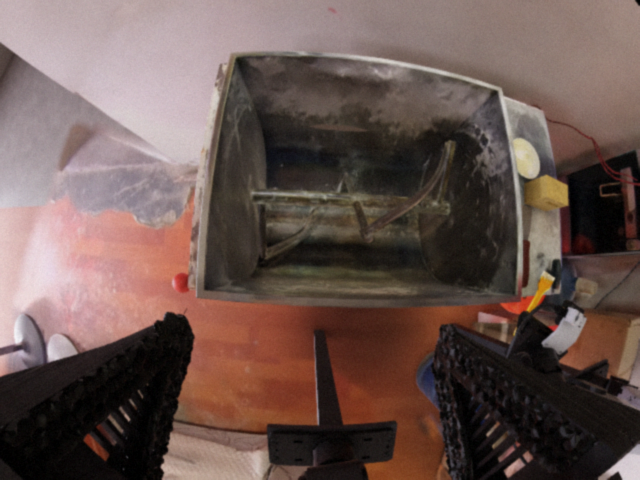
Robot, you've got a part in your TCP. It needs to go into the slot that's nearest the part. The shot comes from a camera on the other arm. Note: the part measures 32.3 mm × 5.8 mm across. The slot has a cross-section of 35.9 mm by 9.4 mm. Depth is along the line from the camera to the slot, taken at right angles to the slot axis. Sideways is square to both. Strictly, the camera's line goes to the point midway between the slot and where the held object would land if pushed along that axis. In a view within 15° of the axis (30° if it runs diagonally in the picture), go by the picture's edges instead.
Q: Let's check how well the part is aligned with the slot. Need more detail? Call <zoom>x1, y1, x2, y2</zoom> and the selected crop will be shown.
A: <zoom>420, 170, 600, 350</zoom>
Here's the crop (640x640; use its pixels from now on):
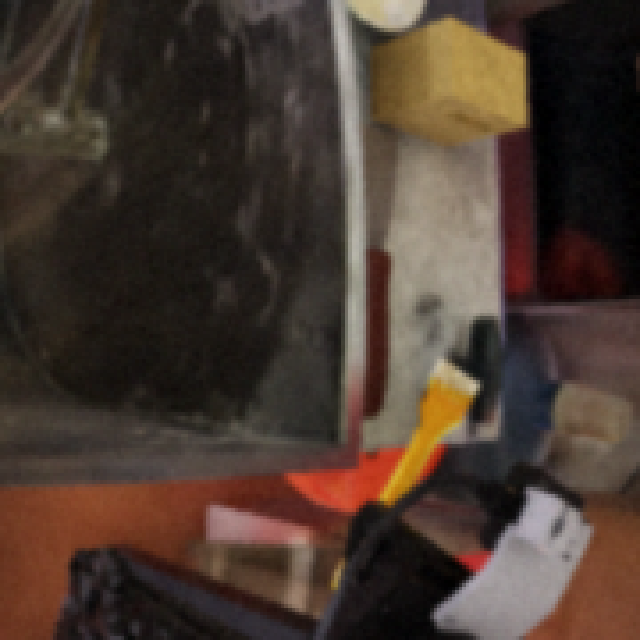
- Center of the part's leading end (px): [459, 371]
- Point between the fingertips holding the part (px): [370, 514]
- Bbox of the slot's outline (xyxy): [447, 112, 497, 131]
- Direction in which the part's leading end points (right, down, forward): [0.42, -0.89, -0.18]
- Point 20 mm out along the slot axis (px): [472, 159]
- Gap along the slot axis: 129.0 mm
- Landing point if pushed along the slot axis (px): [472, 120]

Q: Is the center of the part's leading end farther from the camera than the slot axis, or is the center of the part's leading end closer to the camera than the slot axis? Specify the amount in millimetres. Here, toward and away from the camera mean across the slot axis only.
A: Can't tell exactly from this view: somewhere between 8.0 mm closer and 17.0 mm farther. I'd look again from closer, or from another side.

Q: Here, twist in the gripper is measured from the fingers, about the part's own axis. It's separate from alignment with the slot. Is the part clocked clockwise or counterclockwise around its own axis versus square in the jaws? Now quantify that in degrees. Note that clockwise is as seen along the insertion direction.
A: Can't tell exactly from this view: probably between 7.0° clockwise and 22.0° counterclockwise. I'd look again from closer, or from another side.

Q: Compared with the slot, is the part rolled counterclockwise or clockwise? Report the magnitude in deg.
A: Hard to tell from this view: somewhere between 16.0° clockwise and 13.0° counterclockwise. A closer look or another angle would help.

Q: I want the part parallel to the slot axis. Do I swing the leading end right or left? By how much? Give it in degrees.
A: Left, 21.4°

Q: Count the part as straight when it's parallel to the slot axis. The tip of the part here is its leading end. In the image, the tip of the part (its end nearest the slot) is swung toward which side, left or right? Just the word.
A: right
